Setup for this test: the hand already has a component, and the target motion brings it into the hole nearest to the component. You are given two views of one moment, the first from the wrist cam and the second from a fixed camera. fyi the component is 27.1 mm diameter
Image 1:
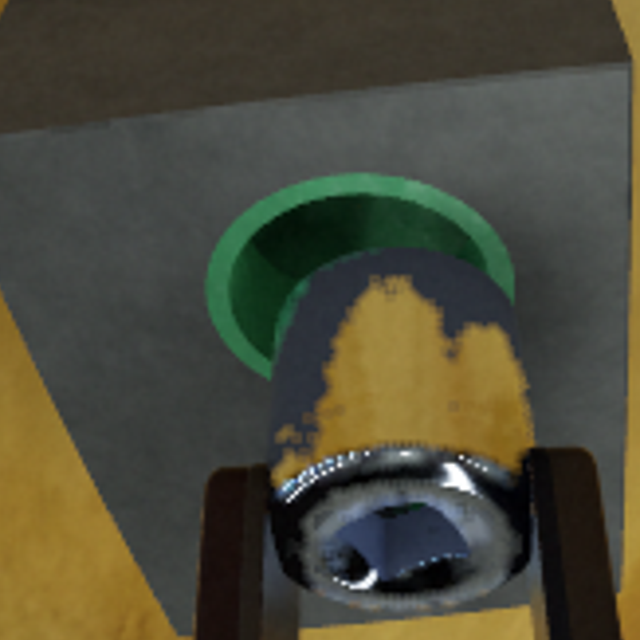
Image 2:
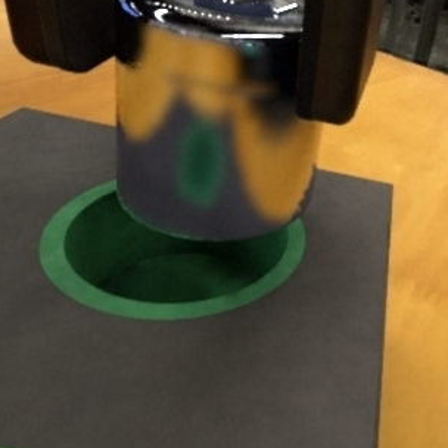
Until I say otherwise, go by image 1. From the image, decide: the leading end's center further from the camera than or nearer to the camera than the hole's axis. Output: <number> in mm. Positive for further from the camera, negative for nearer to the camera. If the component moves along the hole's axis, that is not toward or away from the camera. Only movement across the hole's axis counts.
-1.5
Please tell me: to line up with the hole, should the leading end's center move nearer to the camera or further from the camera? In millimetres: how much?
1.5 mm further
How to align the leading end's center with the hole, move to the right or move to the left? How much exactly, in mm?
4.1 mm left
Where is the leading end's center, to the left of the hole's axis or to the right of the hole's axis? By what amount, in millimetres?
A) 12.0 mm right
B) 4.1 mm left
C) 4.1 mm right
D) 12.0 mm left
C
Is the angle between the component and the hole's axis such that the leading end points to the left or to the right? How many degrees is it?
1° right
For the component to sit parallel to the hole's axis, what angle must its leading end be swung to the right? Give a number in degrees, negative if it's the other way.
-1
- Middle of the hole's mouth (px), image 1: (360, 297)
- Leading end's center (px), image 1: (397, 337)
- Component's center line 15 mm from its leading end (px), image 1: (400, 441)
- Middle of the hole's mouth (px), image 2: (186, 230)
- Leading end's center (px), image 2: (220, 187)
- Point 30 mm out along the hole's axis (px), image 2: (200, 43)
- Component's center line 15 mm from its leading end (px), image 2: (228, 95)
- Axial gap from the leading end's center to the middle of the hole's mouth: 8.1 mm
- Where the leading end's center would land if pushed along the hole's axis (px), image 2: (216, 231)
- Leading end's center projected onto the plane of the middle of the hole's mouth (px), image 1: (394, 287)
